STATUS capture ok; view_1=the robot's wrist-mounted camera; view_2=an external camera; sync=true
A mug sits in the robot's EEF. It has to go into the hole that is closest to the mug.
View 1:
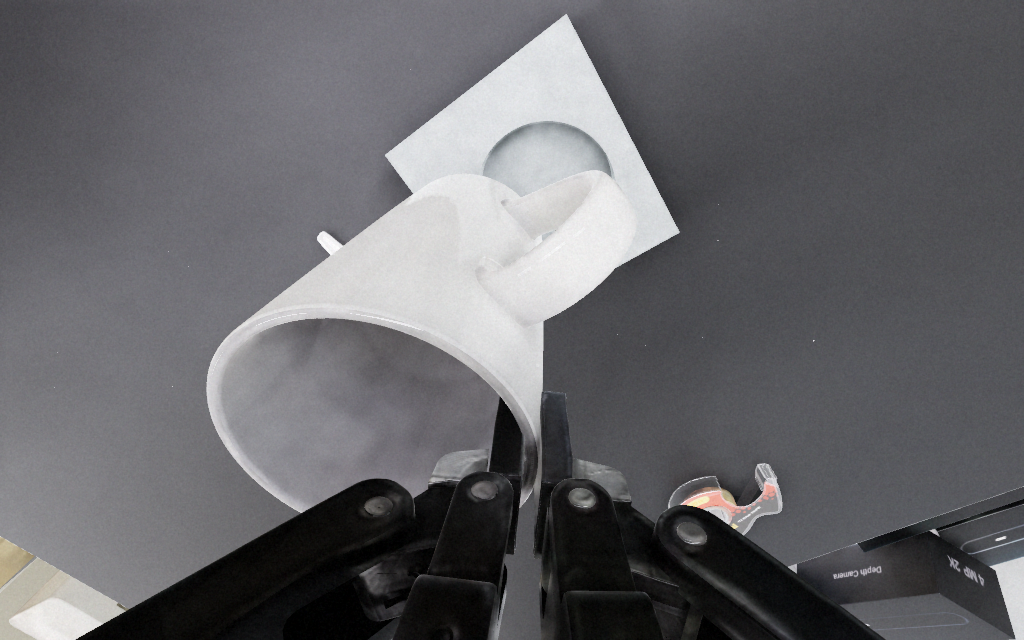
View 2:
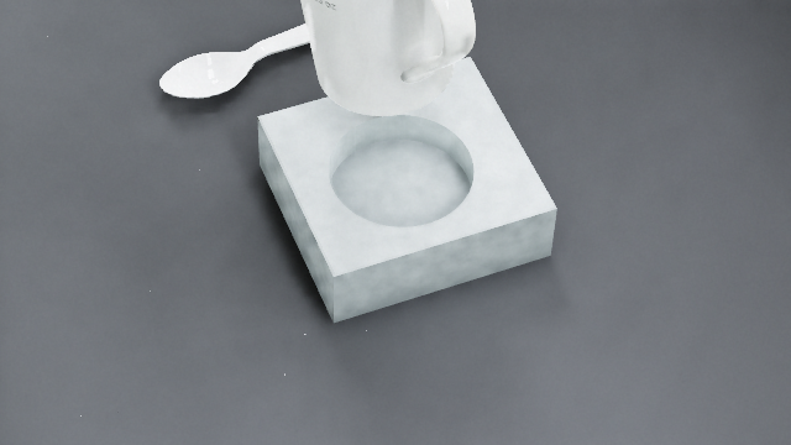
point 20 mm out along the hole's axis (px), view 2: (402, 144)
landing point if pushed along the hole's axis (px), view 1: (481, 224)
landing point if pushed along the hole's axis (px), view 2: (384, 113)
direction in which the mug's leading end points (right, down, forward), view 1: [0.13, -0.54, 0.83]
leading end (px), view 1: (472, 244)
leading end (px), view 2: (385, 69)
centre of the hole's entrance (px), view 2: (401, 169)
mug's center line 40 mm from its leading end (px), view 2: (381, 9)

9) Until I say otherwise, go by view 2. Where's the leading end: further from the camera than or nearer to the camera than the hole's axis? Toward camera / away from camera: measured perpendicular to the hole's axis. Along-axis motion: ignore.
further

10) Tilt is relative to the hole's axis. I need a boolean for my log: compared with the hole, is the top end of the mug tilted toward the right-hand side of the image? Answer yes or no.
no

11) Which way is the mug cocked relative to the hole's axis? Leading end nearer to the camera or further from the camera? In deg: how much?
nearer, 4 degrees

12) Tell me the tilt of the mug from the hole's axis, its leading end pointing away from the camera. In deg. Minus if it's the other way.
-4
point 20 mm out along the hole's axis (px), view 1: (545, 205)
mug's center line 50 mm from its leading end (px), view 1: (446, 295)
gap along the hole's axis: 33.8 mm
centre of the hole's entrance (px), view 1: (545, 196)
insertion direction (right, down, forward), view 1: [0.08, -0.47, 0.88]

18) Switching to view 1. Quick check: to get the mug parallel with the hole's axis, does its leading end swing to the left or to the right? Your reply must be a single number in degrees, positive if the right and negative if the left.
-1
